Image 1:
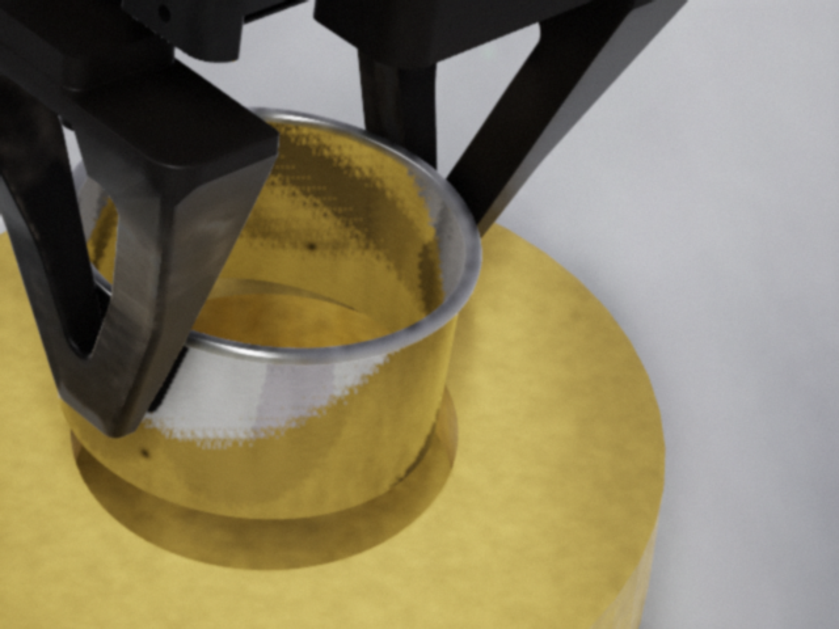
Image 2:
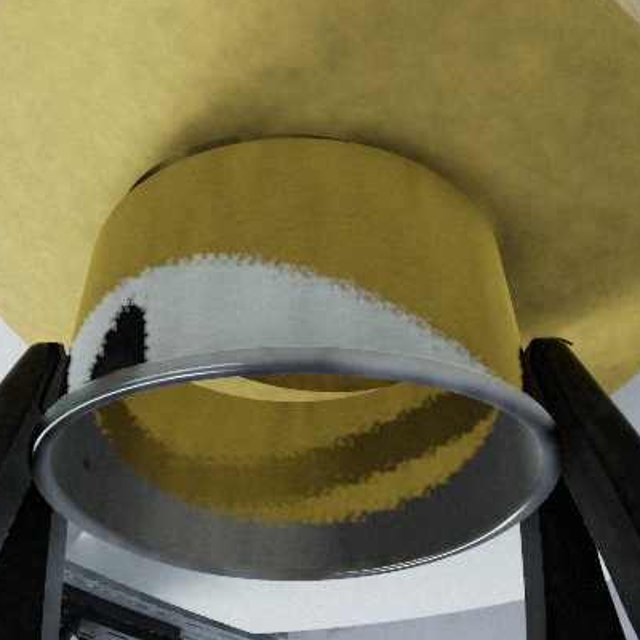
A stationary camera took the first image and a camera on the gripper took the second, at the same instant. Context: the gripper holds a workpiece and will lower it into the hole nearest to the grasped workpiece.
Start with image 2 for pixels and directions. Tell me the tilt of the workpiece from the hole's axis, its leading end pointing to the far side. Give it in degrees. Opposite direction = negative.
1
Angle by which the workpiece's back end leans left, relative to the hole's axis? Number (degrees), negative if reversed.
-8
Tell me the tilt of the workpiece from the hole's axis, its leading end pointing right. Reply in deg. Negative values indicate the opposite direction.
-8
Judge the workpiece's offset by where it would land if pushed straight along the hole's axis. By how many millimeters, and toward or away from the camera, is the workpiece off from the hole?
3.9 mm toward the camera.
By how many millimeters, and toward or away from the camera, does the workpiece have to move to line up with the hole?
3.9 mm away from the camera.
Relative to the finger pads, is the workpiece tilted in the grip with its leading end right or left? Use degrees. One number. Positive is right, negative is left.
0
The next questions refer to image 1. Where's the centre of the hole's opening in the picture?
(265, 425)
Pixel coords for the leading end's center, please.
(248, 392)
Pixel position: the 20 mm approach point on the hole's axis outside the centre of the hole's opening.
(266, 341)
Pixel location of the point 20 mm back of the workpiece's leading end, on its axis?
(261, 299)
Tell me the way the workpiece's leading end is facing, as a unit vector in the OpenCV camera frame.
[-0.14, 0.79, 0.60]
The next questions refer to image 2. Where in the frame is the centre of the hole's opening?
(301, 288)
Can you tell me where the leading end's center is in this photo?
(295, 298)
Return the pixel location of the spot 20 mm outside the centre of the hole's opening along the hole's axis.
(283, 388)
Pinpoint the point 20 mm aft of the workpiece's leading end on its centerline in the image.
(295, 406)
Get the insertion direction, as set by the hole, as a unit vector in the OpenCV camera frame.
[0.14, -0.63, 0.76]
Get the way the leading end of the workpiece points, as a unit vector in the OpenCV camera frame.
[0.00, -0.63, 0.77]
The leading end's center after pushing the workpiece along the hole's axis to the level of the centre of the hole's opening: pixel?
(300, 272)
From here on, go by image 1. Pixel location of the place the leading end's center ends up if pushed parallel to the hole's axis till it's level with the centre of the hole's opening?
(248, 414)
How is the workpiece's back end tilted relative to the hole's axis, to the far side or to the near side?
Far side
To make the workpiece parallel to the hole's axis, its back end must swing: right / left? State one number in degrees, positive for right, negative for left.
-5
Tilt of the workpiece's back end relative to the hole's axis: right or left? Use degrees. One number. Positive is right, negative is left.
5
